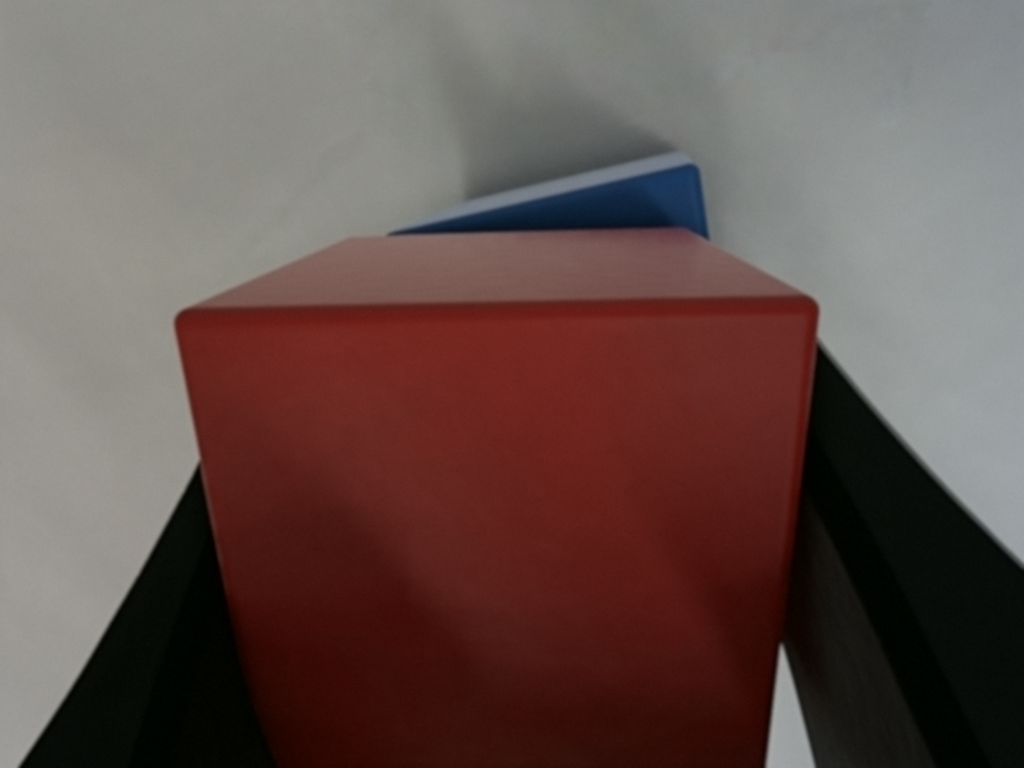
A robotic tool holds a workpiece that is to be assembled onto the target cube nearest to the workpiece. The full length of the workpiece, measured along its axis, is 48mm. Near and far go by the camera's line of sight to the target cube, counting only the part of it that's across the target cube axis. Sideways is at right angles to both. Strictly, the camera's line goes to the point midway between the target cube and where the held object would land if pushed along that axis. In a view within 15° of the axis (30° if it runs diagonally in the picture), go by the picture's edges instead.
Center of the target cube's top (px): (562, 355)
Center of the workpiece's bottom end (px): (519, 387)
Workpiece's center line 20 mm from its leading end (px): (513, 440)
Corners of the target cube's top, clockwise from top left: (377, 235), (700, 160), (744, 474), (457, 506)
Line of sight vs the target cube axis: 20°
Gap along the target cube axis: 7.3 mm
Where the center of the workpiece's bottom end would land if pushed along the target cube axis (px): (527, 371)

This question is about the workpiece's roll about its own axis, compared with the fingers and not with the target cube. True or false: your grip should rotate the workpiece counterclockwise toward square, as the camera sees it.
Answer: True

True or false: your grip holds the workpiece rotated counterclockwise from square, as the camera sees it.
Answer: False

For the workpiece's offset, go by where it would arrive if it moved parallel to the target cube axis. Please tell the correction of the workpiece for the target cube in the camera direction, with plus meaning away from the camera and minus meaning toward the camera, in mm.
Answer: -4.8 mm

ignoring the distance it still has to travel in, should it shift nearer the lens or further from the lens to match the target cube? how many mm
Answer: nearer the lens, 4.8 mm

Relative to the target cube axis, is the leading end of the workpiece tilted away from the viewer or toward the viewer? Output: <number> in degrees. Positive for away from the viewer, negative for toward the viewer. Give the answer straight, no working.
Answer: 5

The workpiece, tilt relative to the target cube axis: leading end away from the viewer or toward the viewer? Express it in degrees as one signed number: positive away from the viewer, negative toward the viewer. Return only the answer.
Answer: 5

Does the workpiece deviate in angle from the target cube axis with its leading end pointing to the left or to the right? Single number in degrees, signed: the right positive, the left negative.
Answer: -7

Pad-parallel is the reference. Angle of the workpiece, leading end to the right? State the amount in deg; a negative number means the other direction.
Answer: 0

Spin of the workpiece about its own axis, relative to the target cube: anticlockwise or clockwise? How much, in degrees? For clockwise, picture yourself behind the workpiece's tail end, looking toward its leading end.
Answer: Clockwise, 11°

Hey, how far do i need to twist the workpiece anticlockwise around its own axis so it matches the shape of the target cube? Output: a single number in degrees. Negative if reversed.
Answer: 11
